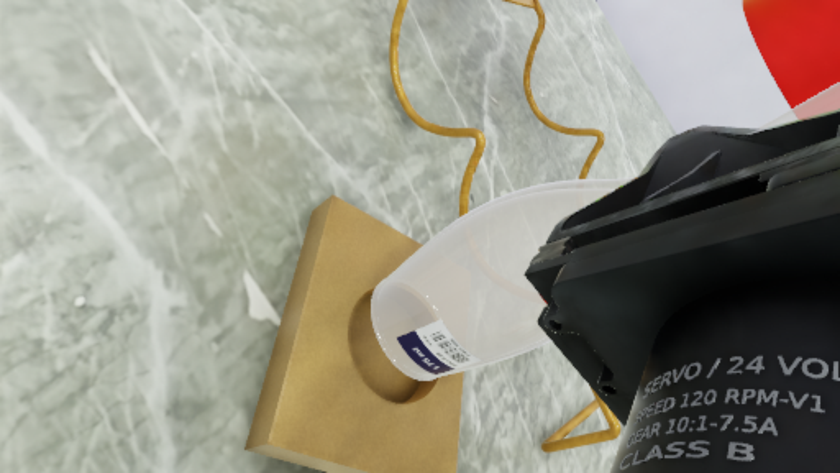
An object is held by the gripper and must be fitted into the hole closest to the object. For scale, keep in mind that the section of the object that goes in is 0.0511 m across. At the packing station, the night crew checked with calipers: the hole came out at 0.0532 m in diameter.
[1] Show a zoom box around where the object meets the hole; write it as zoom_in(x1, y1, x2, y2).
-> zoom_in(310, 213, 570, 473)
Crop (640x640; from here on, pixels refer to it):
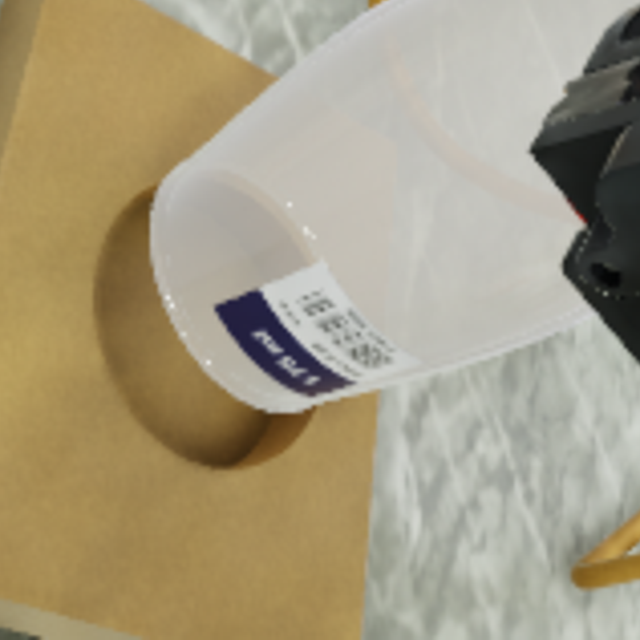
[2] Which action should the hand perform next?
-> Swing the object's tail end 4.9° down in the image and 11.1° closer to the camera, pivoting on its leading end. Move the object 4 mm down in the image and 3 mm closer to the camera. Then guide it straight in.
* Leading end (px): (247, 282)
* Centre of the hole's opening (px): (217, 317)
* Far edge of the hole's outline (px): (314, 277)
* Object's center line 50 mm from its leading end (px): (469, 162)
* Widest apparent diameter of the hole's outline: 299 px
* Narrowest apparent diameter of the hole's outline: 225 px
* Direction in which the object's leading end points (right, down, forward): [-0.72, 0.47, 0.51]
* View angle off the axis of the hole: 40.6°
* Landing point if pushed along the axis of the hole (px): (222, 292)
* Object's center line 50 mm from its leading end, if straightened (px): (449, 198)
